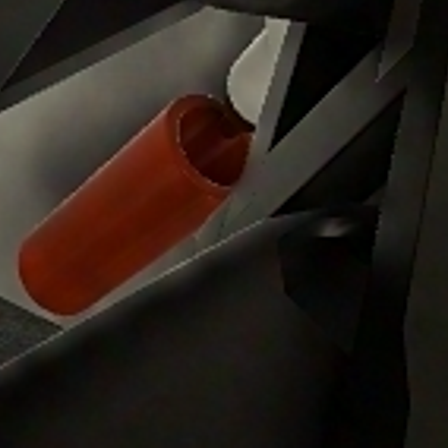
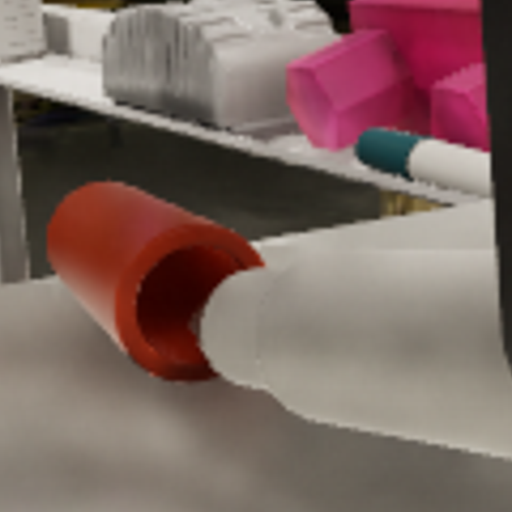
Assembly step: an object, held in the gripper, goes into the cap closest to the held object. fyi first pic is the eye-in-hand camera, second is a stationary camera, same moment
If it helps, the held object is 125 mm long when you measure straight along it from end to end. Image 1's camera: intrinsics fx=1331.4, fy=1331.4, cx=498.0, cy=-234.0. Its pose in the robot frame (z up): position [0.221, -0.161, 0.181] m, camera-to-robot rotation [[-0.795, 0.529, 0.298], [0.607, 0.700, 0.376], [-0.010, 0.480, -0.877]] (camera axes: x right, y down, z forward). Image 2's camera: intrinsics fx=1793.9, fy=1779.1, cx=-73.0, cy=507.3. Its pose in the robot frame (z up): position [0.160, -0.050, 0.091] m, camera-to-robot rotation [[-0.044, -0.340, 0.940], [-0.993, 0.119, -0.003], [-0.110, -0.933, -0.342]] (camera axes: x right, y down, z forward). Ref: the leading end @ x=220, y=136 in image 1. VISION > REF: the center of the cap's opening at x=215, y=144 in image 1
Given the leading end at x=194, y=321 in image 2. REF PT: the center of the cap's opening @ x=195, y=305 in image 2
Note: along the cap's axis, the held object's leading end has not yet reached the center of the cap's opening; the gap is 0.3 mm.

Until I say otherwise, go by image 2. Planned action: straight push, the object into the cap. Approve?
Not yet. Tilt the object's tail end 9° left and 10° down in the image, pivoting on its leading end. Shift the object 1.5 mm up in the image. Then guide it straight in.

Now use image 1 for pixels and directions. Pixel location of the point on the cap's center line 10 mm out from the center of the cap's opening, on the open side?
x=262, y=106

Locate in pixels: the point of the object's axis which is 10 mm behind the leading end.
x=255, y=101

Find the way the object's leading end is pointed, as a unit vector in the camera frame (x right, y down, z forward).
[-0.58, 0.63, 0.52]

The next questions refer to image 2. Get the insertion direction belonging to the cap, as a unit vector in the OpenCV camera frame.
[-0.17, -0.33, 0.93]

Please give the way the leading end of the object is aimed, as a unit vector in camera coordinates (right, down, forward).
[-0.31, -0.15, 0.94]

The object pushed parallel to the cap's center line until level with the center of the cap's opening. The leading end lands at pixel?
x=193, y=320

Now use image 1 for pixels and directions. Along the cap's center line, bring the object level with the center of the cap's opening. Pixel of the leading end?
x=219, y=137

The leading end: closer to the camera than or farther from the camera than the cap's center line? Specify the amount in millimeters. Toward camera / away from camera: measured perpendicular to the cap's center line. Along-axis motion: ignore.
1.5 mm farther
